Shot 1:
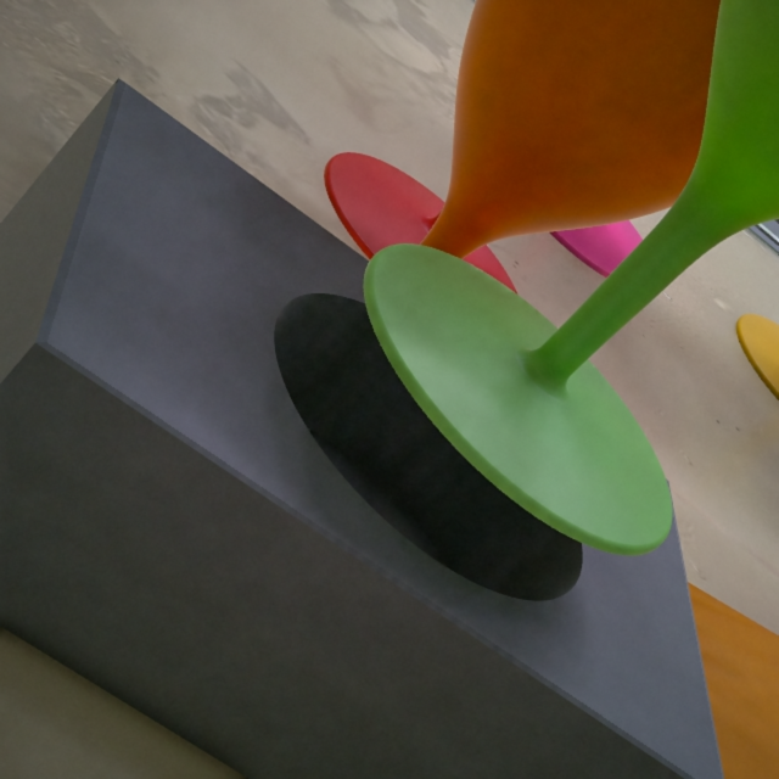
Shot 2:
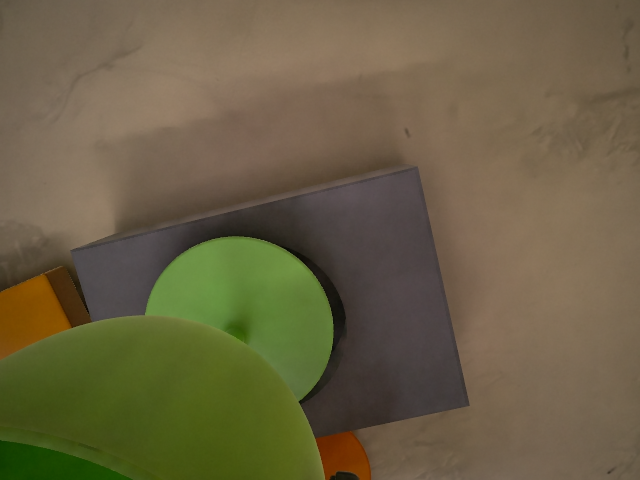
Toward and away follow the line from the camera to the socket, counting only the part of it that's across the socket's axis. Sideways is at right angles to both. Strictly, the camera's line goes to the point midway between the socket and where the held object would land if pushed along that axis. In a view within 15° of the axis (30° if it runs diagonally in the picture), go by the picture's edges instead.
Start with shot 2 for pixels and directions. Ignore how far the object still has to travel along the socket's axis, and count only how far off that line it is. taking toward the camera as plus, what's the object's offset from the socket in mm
+4 mm
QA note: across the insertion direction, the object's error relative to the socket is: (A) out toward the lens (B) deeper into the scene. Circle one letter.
A
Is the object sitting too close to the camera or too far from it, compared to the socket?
Too close
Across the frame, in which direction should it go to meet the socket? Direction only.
right
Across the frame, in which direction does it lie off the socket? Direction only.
left
